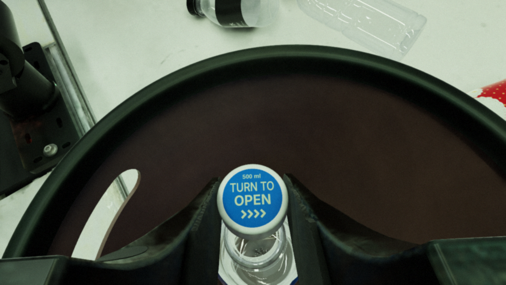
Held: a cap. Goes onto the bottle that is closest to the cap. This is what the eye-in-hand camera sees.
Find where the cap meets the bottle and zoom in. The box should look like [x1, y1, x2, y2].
[150, 95, 340, 285]
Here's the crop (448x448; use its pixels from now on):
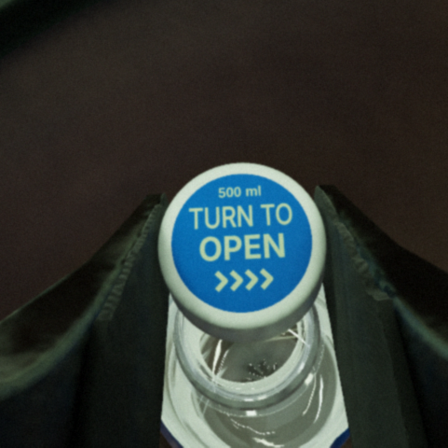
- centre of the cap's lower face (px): (244, 260)
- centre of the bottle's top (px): (242, 321)
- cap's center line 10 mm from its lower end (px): (242, 247)
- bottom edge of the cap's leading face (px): (244, 343)
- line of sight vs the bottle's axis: 8.6 degrees

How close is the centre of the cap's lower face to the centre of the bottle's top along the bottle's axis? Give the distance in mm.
Can't tell exactly when looking along the axis: about 0 to 4 mm. A side view would settle it.
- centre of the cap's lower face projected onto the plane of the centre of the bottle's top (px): (244, 261)
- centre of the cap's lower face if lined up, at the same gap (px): (242, 320)

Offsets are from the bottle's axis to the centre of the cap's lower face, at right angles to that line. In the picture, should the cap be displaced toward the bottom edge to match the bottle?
Yes

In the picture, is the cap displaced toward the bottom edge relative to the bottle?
No
